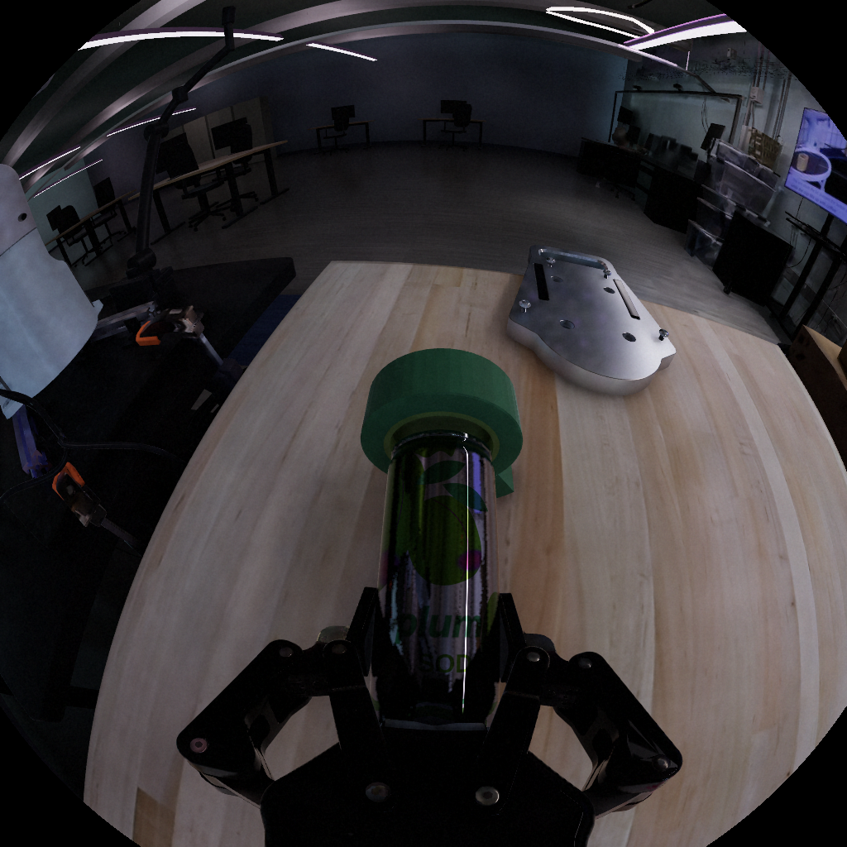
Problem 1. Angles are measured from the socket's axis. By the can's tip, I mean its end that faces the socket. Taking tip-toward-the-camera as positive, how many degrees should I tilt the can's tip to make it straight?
-3.9 degrees
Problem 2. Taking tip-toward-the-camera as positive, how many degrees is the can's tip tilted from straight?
3.9 degrees
